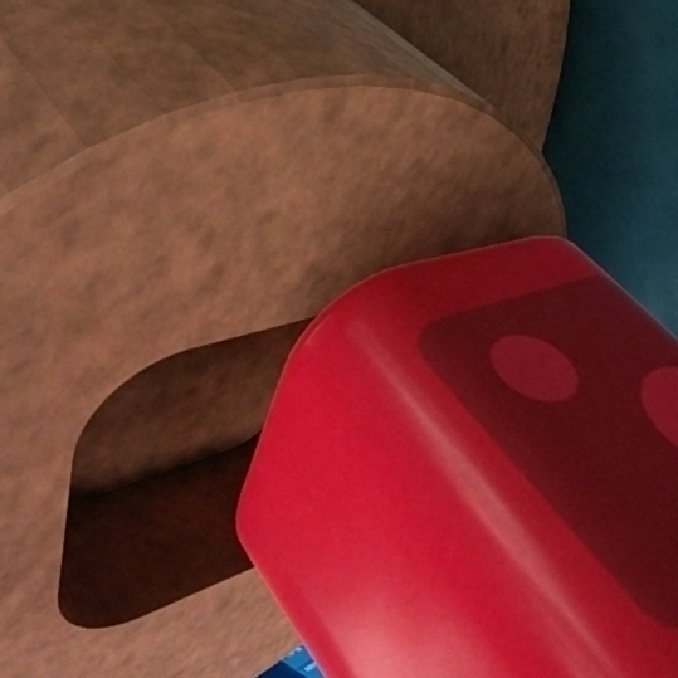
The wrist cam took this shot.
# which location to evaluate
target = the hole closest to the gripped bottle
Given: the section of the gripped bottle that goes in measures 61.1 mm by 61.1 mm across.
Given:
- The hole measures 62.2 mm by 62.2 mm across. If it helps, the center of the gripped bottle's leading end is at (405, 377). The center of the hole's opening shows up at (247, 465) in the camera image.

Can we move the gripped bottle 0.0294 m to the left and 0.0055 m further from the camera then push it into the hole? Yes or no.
No. Swing the gripped bottle's back end 4 degrees nearer to the camera, pivoting on its leading end. Twist it 2 degrees anticlockwise, as seen from its back end. Then make that move, and guide it straight in.
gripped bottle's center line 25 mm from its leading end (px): (496, 486)
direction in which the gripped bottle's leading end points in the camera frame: [-0.62, -0.58, 0.53]
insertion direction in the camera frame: [-0.62, -0.53, 0.58]
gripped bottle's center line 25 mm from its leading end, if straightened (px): (498, 480)
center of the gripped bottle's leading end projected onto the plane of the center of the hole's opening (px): (371, 340)
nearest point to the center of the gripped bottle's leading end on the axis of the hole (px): (277, 507)
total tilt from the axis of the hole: 4 degrees
